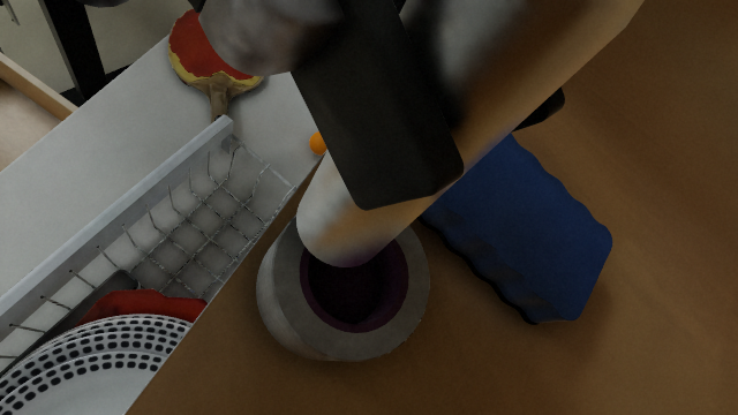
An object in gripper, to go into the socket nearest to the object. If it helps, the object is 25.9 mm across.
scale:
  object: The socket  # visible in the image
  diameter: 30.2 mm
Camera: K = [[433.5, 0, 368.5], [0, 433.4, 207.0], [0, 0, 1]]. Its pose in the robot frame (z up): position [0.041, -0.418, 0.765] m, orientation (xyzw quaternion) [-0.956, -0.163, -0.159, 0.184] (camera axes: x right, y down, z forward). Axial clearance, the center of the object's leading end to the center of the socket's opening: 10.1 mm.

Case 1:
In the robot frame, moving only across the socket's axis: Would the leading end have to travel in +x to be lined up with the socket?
yes
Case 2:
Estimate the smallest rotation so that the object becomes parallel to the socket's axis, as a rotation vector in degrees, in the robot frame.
[8, 2, 0]
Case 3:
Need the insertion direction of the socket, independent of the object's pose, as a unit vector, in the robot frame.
[0.00, 0.00, -1.00]
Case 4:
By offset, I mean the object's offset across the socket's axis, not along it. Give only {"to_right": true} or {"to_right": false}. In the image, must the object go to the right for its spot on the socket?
{"to_right": true}
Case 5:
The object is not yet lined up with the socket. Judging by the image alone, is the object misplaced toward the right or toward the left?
Toward the left
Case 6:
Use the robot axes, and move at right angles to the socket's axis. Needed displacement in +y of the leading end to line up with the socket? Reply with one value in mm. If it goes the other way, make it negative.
-8.3
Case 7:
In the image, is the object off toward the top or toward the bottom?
Top
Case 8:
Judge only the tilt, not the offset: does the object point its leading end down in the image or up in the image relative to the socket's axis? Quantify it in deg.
9 degrees down
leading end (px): (339, 225)
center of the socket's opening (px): (356, 272)
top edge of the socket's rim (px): (357, 224)
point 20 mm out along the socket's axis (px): (382, 260)
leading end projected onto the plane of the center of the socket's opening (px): (329, 234)
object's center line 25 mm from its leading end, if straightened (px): (372, 197)
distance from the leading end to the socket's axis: 14.2 mm
